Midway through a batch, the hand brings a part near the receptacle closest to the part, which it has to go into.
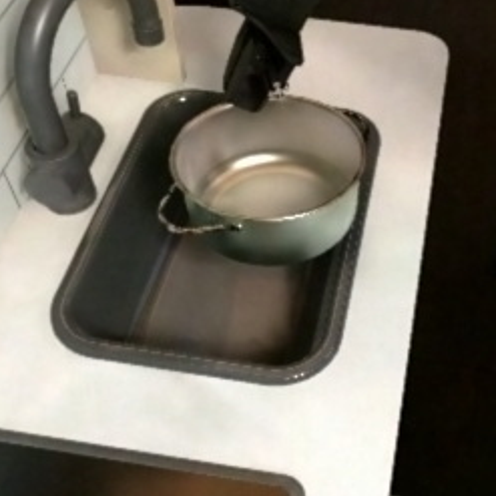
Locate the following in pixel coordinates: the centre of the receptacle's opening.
(231, 212)
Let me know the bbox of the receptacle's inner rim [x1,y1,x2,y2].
[49, 89, 373, 374]
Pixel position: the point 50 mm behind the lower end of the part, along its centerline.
(269, 154)
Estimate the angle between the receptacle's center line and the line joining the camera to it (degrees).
43 deg
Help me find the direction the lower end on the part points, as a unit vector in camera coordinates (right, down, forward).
[-0.02, 0.64, 0.77]
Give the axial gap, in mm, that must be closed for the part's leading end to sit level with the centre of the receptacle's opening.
3.5 mm
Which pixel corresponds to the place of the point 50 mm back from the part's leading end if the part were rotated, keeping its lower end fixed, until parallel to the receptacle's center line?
(270, 158)
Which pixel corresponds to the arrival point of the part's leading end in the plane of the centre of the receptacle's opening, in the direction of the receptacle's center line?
(274, 217)
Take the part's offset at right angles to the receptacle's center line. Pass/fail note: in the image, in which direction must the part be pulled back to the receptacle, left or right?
Left
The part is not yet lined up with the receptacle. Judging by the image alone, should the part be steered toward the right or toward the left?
Toward the left
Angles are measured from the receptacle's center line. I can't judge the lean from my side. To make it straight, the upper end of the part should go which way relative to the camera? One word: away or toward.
toward
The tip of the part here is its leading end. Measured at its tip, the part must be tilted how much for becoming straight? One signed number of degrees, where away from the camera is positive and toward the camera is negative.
+4°
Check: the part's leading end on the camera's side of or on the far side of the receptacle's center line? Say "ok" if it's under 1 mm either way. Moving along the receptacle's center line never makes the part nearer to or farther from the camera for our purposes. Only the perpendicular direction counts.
Camera's side
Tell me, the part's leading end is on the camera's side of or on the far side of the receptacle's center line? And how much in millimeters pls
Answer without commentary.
Camera's side, 8.4 mm
